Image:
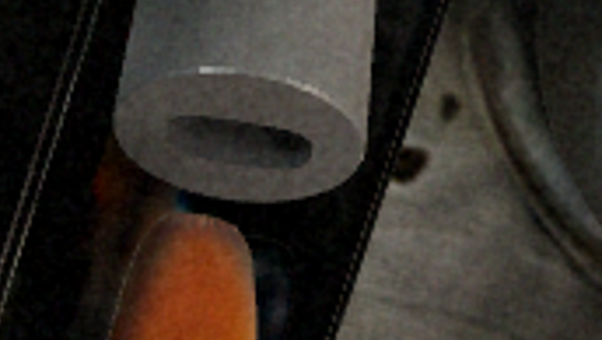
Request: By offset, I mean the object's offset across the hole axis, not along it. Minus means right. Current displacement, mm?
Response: 2.9 mm
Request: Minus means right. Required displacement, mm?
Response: -2.9 mm
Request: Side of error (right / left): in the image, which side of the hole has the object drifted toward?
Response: Left
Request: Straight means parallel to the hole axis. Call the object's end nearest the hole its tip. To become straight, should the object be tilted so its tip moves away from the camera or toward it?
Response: It should be tilted so its tip moves away from the camera.
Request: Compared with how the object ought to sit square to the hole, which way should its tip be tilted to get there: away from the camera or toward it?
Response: Away from the camera
